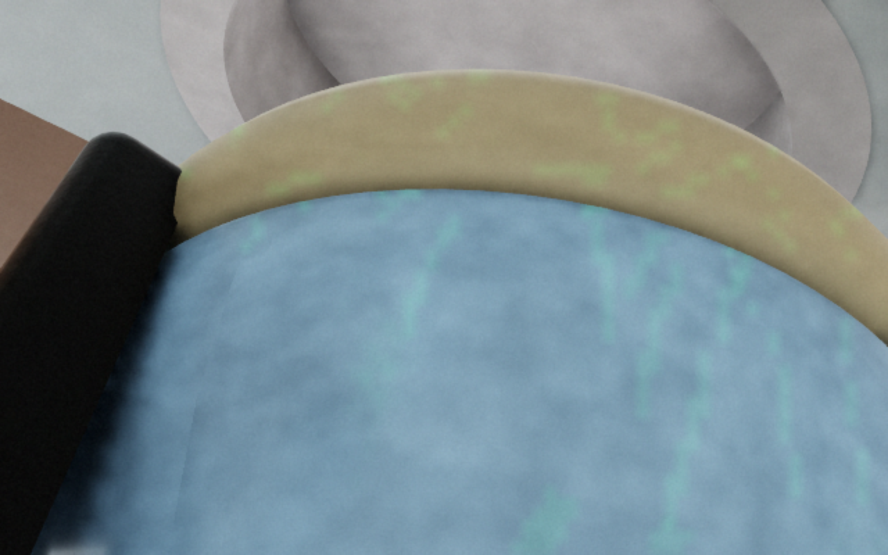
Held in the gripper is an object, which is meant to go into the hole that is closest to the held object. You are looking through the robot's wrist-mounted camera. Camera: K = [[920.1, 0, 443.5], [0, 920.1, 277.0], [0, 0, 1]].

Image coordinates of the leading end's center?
(505, 384)
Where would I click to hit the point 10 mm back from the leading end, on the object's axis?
(491, 488)
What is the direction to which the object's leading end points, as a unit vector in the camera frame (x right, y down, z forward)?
[0.15, -0.71, 0.69]
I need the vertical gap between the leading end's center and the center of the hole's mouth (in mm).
36 mm
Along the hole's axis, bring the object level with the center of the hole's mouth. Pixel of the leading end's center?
(582, 57)
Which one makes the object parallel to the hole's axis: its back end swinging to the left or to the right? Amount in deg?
left, 4°
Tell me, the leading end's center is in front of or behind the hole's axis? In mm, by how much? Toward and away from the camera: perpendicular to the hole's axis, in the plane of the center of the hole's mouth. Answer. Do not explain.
in front, 18 mm
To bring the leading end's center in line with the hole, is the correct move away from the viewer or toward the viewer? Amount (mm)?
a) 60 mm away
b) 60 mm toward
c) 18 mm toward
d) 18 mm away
d
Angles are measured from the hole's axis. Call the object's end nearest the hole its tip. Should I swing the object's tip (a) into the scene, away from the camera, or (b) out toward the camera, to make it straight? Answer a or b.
b
